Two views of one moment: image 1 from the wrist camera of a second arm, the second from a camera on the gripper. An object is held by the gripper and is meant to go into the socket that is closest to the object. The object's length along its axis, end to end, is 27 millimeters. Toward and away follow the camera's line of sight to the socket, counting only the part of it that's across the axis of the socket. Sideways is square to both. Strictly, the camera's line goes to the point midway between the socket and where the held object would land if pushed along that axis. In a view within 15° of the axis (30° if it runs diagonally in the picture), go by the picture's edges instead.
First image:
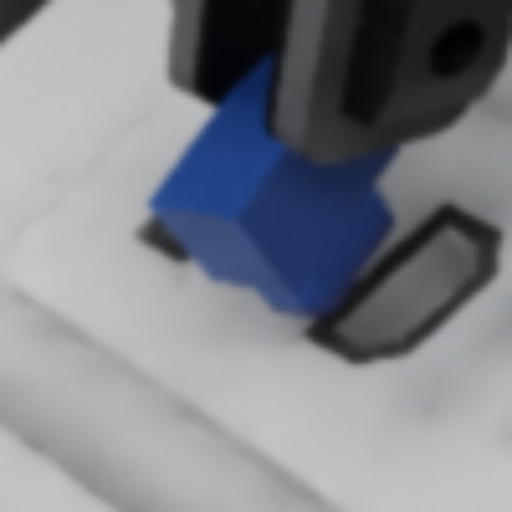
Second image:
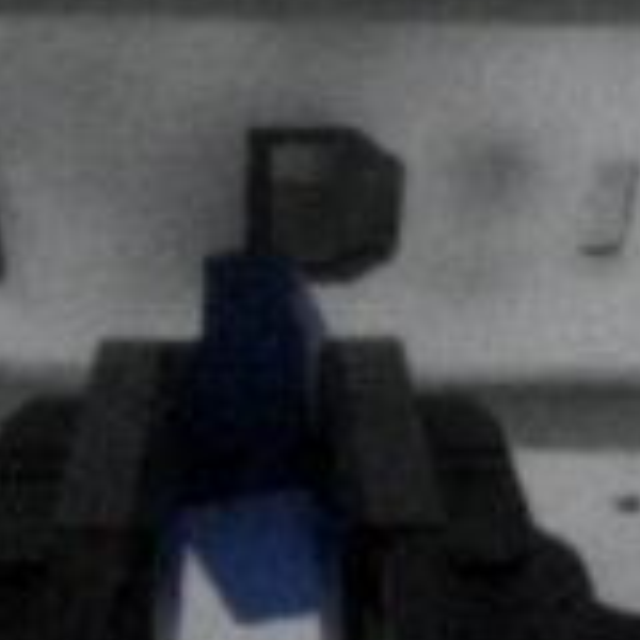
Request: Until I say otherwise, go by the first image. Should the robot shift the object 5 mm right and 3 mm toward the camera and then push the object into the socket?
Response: Yes. It's already straight, so go ahead.
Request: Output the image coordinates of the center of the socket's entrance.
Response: (412, 289)
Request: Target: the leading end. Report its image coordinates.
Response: (339, 259)
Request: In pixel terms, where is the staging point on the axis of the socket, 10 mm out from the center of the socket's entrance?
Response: (384, 242)
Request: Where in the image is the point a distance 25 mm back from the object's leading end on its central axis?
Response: (253, 141)
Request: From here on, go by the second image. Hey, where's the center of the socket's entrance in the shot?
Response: (323, 210)
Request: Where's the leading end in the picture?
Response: (270, 300)
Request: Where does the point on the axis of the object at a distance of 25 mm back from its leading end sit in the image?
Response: (272, 543)
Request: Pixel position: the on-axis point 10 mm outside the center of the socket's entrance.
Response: (323, 294)
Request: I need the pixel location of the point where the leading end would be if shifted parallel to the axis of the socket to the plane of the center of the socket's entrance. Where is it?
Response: (272, 234)
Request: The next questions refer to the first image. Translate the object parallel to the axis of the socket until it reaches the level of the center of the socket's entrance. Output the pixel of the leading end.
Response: (363, 295)
